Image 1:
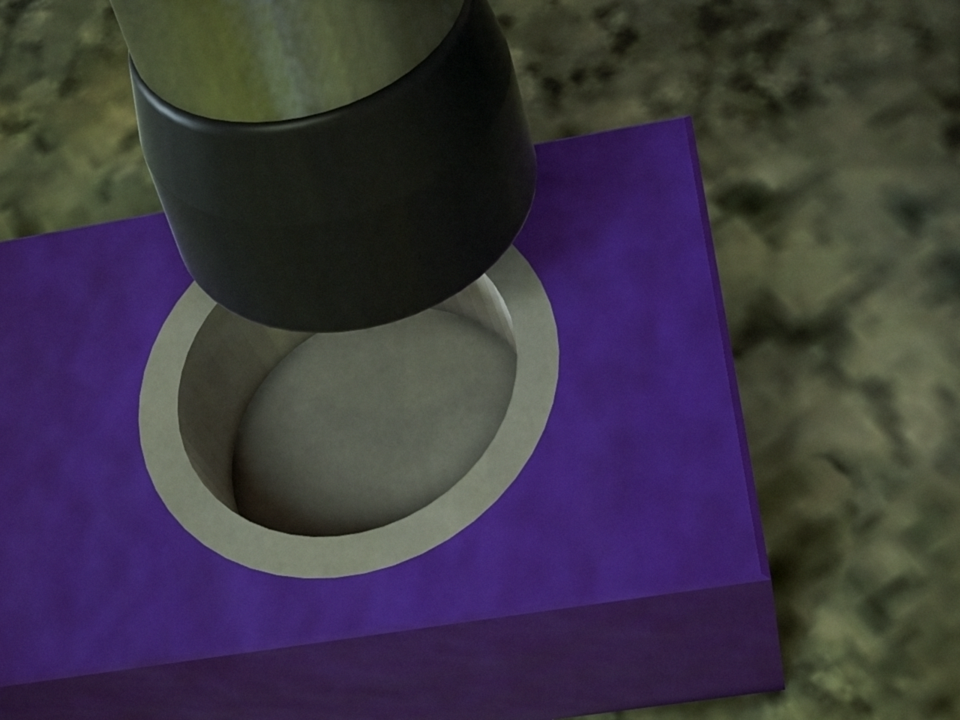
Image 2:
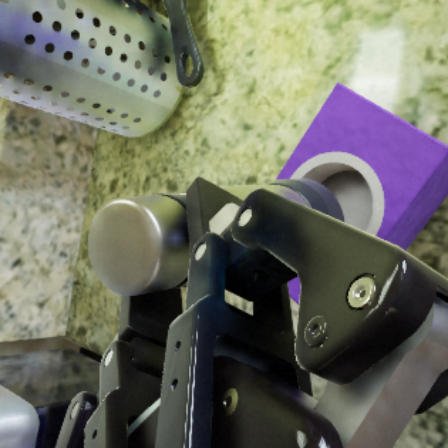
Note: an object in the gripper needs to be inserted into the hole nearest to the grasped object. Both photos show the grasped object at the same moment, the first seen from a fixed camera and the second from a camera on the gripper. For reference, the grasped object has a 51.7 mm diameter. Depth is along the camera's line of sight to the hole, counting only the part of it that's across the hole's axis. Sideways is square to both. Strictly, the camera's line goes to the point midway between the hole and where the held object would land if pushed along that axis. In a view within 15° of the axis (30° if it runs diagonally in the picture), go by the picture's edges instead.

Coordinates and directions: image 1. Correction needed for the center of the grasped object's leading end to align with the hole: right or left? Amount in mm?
Left, 14 mm
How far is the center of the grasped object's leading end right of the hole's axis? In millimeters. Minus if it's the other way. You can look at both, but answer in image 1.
14
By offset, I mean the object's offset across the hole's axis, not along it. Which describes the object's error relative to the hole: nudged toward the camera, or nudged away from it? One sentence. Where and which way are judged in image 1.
It's nudged away from the camera.
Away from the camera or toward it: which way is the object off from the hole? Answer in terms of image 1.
away
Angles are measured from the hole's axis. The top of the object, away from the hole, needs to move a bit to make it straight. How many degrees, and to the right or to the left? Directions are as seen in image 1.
6° to the left
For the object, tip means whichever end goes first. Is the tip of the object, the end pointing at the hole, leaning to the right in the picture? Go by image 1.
No
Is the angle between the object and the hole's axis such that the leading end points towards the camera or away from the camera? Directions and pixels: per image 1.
Towards
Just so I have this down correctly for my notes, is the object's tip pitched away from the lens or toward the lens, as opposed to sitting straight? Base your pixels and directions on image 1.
Toward
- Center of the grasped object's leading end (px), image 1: (358, 199)
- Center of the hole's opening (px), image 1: (344, 374)
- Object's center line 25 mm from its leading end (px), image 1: (315, 62)
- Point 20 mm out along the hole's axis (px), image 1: (306, 309)
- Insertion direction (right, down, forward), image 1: [0.20, 0.49, 0.85]
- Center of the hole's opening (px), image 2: (329, 207)
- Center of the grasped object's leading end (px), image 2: (300, 225)
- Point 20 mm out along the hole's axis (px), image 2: (313, 203)
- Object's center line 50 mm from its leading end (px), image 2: (258, 230)
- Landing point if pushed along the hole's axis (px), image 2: (327, 230)
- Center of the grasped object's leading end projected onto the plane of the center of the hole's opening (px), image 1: (414, 320)
